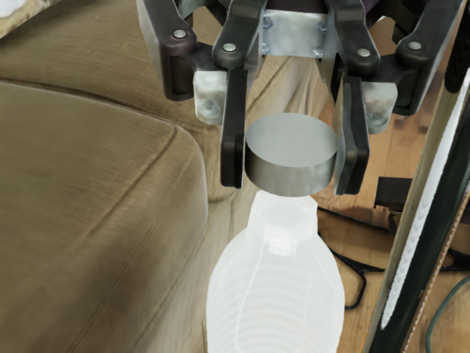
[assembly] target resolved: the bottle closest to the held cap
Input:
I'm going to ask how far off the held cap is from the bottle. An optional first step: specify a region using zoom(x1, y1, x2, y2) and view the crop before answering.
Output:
zoom(180, 110, 370, 300)
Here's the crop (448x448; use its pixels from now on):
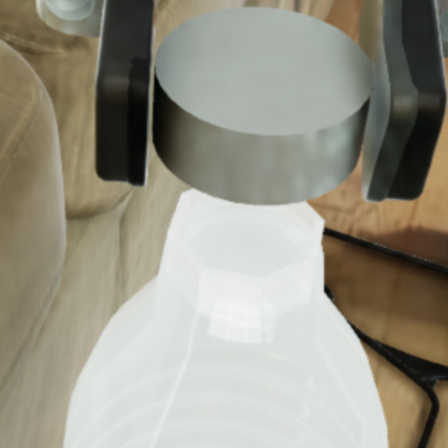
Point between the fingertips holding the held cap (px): [259, 151]

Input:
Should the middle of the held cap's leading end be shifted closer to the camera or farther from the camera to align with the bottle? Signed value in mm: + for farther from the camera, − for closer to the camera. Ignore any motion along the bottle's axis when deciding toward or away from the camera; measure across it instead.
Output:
3.0

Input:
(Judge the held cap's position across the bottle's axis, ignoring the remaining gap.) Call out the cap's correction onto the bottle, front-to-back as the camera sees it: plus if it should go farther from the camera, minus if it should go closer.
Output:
+3.0 mm
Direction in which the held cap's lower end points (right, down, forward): [-0.02, 0.76, 0.64]
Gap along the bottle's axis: 21.0 mm
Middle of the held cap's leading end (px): [255, 135]

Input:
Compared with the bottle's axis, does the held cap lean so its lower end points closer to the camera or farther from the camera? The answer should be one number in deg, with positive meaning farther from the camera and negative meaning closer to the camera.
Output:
-1

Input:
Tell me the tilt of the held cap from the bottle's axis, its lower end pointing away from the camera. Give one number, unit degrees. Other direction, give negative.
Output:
-1
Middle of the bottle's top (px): [246, 226]
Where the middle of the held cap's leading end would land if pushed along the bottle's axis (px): [245, 240]
